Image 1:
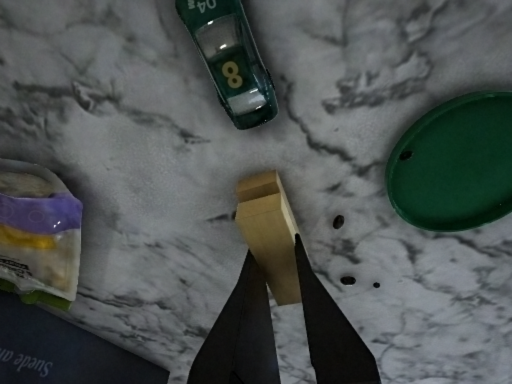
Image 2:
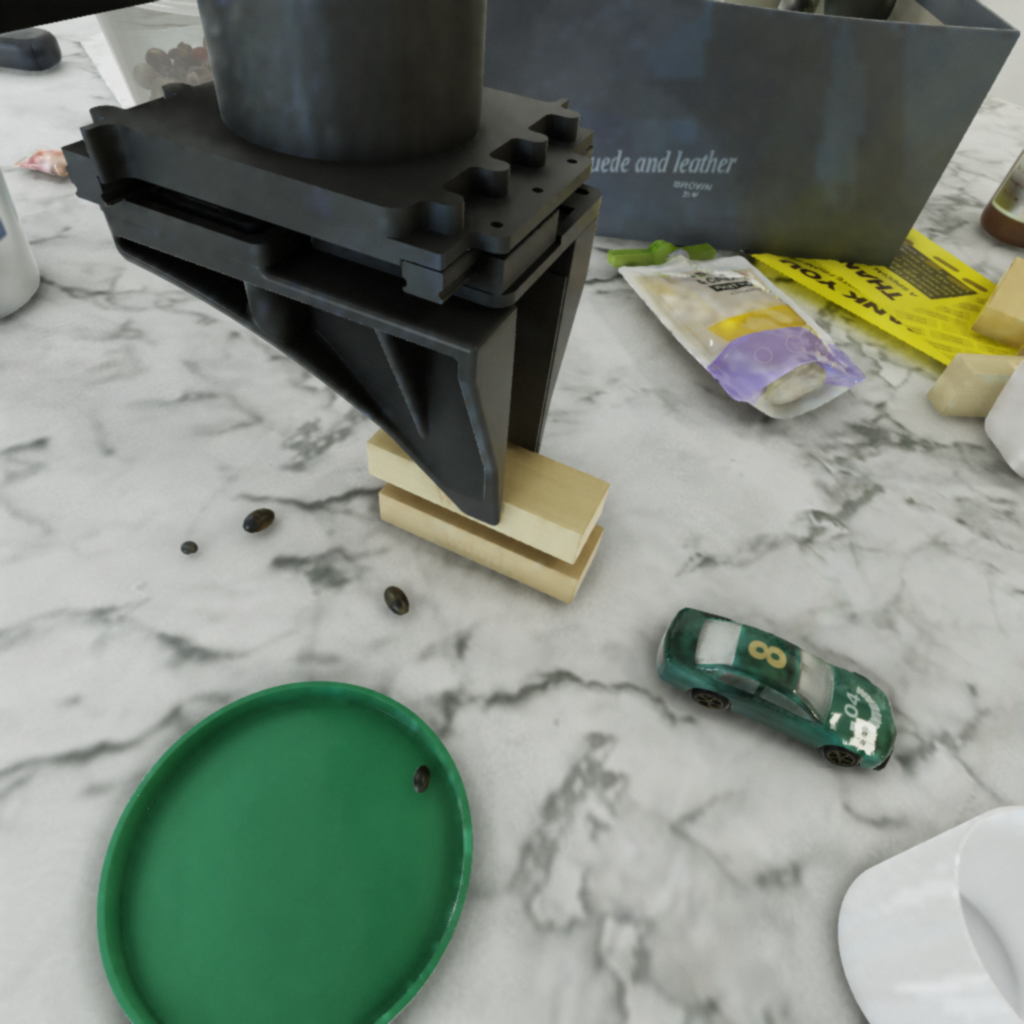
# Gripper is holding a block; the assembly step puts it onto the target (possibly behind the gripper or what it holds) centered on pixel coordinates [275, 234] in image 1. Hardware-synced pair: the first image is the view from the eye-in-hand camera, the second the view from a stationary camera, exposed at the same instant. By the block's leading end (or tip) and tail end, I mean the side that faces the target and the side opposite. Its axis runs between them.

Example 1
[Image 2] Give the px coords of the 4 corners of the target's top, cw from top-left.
[415, 446], [606, 527], [578, 582], [376, 492]

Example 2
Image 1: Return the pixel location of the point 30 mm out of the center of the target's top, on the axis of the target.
[276, 271]

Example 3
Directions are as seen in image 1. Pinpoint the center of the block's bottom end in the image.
[279, 245]

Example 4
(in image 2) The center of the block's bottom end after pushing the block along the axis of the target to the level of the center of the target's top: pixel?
[483, 509]

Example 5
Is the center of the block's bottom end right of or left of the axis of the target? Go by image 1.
Right

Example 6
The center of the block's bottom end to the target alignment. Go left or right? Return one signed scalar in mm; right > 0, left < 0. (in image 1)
-1.9

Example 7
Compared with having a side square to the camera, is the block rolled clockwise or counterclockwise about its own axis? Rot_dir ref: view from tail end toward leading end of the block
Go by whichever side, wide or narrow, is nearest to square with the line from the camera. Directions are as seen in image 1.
Counterclockwise

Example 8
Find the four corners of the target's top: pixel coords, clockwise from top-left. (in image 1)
[234, 192], [276, 180], [310, 269], [275, 277]

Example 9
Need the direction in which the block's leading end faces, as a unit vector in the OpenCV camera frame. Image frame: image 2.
[-0.11, 0.65, 0.75]

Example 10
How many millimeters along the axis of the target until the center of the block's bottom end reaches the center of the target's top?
8.2 mm

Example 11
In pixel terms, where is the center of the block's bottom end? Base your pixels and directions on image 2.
[484, 493]

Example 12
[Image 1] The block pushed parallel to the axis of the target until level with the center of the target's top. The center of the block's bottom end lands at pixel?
[279, 236]

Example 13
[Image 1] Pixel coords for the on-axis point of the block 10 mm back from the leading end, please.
[279, 257]

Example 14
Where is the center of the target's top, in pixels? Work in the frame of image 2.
[491, 509]

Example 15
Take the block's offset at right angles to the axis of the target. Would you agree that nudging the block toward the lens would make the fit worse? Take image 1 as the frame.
No

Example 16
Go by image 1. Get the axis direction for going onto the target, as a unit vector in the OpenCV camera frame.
[0.05, -0.53, 0.84]

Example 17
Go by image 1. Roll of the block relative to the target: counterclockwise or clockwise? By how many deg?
0.5° clockwise

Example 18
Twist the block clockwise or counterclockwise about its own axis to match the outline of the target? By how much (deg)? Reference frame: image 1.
0.5° counterclockwise

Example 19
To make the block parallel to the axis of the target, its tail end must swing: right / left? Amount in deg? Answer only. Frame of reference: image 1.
1.2° right

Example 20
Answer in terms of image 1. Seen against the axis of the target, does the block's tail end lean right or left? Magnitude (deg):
1.2° left

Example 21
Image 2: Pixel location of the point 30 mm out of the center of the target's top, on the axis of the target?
[498, 447]
